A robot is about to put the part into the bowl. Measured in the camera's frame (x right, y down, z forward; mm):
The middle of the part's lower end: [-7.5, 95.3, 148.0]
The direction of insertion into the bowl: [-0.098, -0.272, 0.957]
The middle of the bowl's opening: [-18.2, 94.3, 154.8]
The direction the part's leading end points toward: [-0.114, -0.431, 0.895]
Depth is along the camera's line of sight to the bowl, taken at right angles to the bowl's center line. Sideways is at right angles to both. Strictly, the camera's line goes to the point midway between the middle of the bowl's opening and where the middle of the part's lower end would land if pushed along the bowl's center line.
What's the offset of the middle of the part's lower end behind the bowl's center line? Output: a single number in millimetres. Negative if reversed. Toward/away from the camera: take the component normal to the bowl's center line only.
-0.9

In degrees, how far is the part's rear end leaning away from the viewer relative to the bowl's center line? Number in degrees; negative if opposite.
10

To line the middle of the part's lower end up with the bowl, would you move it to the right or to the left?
Left

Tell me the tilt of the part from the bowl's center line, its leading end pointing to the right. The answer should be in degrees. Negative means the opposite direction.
-1
